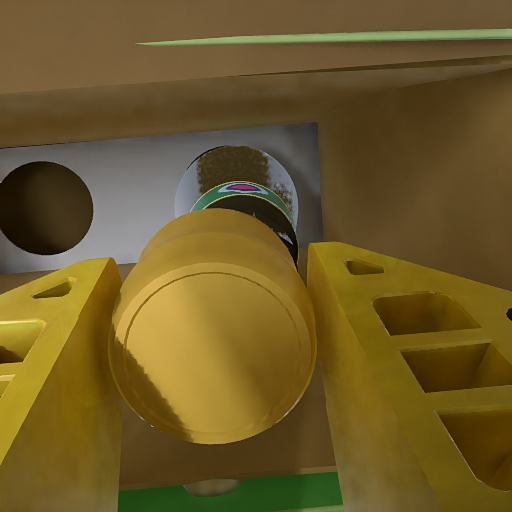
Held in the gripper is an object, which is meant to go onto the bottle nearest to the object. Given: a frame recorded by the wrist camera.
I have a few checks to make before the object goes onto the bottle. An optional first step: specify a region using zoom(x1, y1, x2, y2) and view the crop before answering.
zoom(10, 130, 310, 430)
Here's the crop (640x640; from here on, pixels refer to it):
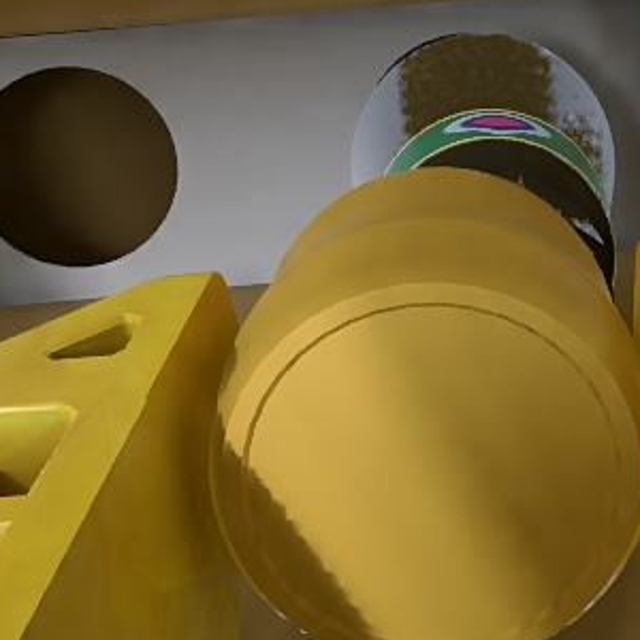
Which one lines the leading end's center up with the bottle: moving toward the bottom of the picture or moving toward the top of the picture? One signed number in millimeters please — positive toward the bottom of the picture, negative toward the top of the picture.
3
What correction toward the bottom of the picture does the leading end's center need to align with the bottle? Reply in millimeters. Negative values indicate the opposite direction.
3
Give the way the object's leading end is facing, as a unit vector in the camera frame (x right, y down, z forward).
[-0.05, -0.25, 0.97]
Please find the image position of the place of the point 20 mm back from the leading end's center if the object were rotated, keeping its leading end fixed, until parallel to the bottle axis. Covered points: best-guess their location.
(435, 398)
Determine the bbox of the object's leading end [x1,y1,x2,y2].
[268, 166, 611, 492]
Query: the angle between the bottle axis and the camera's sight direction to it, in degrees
14
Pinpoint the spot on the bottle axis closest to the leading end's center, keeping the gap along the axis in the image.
(507, 360)
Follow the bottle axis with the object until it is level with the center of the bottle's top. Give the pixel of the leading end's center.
(444, 290)
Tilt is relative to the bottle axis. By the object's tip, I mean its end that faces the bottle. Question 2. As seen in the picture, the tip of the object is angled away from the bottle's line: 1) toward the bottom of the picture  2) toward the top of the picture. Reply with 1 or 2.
2
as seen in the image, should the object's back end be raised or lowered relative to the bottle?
it should be raised.
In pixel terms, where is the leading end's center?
(440, 335)
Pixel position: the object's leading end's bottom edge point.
(443, 493)
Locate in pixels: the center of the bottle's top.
(501, 311)
